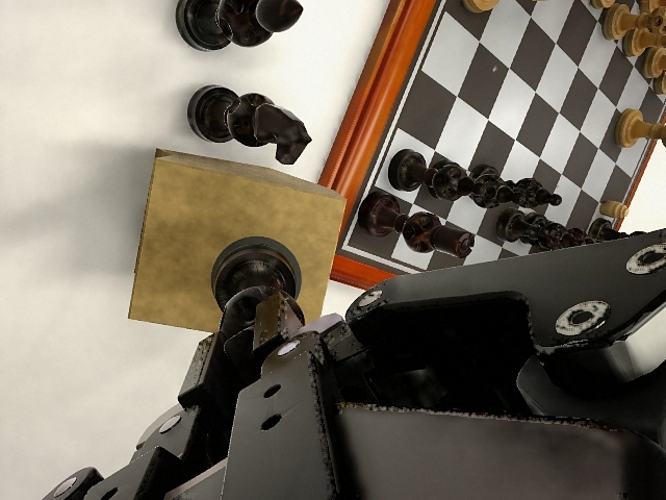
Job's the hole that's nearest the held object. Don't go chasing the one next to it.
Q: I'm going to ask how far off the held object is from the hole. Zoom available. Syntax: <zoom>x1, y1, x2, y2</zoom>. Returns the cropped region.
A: <zoom>160, 160, 350, 350</zoom>
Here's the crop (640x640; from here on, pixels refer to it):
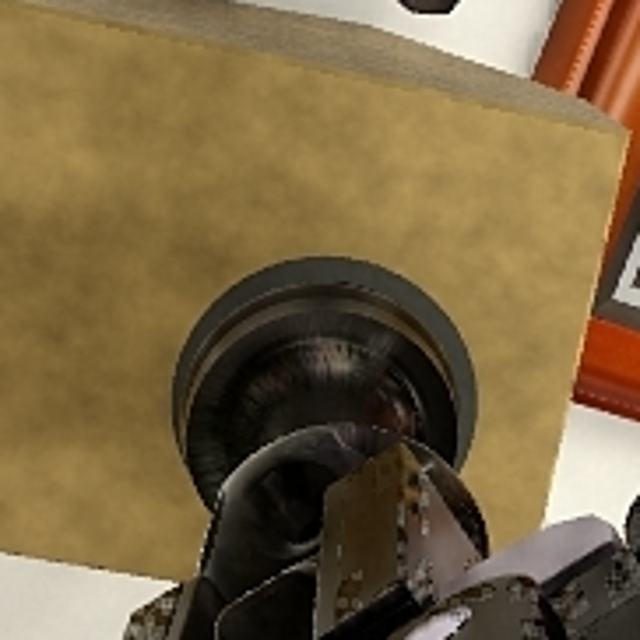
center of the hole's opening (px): [325, 405]
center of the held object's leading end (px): [320, 412]
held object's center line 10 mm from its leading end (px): [323, 443]
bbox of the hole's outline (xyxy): [197, 282, 451, 526]
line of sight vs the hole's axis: 14°
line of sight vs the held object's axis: 19°
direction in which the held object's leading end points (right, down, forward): [-0.16, -0.27, 0.95]

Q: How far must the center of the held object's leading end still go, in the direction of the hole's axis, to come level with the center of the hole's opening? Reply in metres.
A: Unclear when looking along the axis: probably 0.011 to 0.036 m. A look from the side would settle it.
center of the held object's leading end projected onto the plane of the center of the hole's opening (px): [323, 357]
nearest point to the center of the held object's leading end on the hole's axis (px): [323, 467]
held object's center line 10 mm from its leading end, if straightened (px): [319, 436]

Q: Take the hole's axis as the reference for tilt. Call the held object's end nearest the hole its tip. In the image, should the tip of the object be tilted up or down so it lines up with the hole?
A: down

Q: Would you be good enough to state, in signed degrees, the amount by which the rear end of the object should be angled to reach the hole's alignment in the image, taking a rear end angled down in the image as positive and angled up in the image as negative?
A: -5°

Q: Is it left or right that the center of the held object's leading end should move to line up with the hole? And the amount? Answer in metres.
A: 0.000 m

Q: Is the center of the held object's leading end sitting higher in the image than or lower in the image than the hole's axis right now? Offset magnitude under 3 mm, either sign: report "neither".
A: higher

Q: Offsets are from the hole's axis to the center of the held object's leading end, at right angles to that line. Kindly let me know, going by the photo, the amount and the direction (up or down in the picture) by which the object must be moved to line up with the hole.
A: Down, 6 mm

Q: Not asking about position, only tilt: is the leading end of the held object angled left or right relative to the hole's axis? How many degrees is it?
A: 2° left

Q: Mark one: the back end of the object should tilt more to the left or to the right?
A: left
